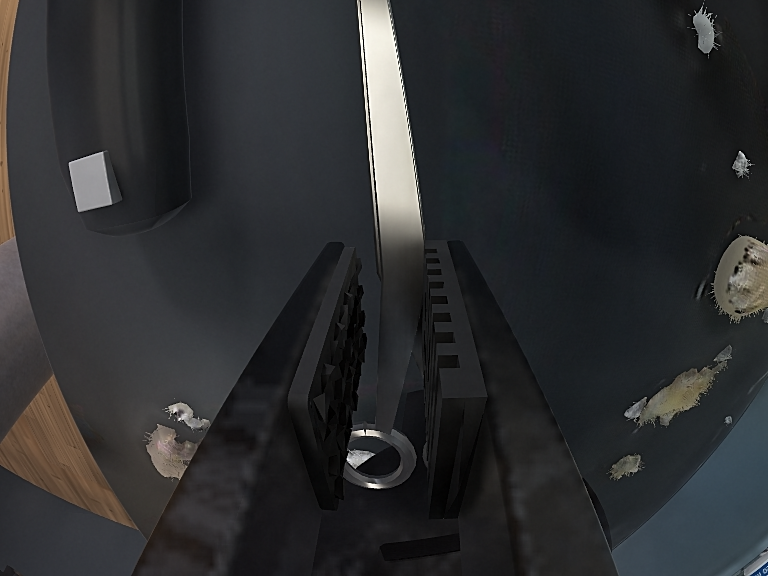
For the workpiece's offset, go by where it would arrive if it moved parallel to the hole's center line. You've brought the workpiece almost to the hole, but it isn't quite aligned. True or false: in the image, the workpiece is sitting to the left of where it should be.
True
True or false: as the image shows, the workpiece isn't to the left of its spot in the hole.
False
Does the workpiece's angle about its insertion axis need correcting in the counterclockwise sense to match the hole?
Yes.
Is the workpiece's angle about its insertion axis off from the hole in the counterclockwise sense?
No.
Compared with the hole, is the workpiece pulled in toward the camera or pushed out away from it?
Pushed out
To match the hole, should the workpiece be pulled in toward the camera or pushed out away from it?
Pulled in
